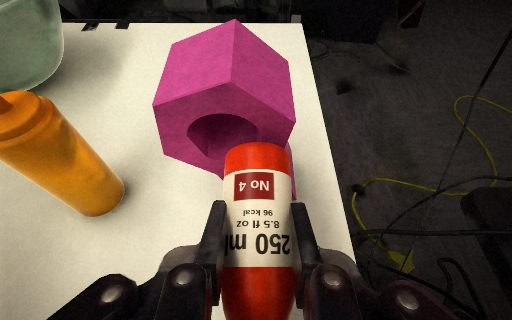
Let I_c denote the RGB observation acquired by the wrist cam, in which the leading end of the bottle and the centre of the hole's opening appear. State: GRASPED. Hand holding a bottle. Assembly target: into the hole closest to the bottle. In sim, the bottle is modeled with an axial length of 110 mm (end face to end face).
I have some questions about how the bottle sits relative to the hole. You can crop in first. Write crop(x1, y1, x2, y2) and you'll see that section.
crop(130, 40, 410, 320)
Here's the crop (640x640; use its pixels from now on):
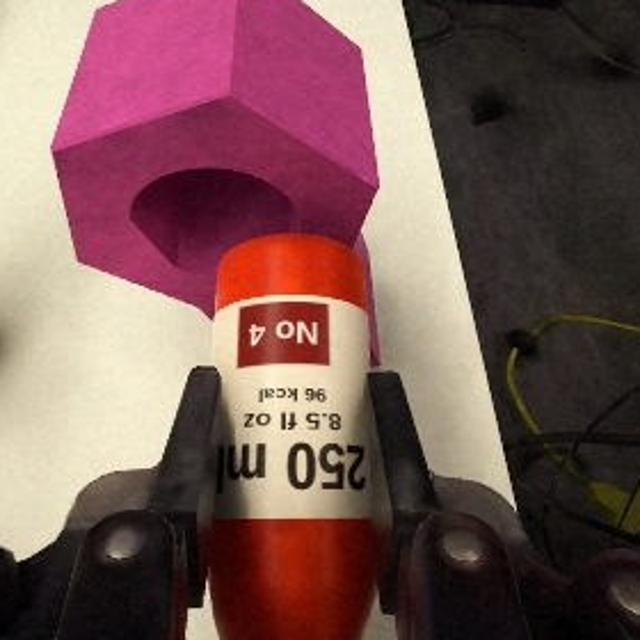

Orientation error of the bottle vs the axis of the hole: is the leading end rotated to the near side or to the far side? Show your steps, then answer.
If it were straight, the bottle would be seen about 54° from end-on
It's seen about 65° from end-on
Its back end leans 65 - 54 = 11° to the far side, so its leading end points to the near side
=> near side

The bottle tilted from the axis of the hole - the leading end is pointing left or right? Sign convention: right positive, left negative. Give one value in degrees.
-1

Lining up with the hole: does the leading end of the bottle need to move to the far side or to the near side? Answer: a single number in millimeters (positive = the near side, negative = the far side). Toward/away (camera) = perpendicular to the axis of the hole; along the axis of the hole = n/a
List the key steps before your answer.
Leading end at [290, 260], hole at [215, 228]
Gap along the axis ≈ 4.2 mm
Pushed straight in, it lands at [290, 245]
Its miss has a component of 14.2 px to the far side
Scale that way ≈ 2.74 px/mm
Offset = 14.2 / 2.74 = 5.2 mm
=> +5.2

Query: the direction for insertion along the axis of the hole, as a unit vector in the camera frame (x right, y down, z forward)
[-0.01, -0.83, 0.56]

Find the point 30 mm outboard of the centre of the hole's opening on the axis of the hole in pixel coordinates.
[205, 351]

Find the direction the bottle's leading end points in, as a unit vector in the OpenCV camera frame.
[-0.01, -0.92, 0.40]

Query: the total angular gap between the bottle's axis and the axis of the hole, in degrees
11°
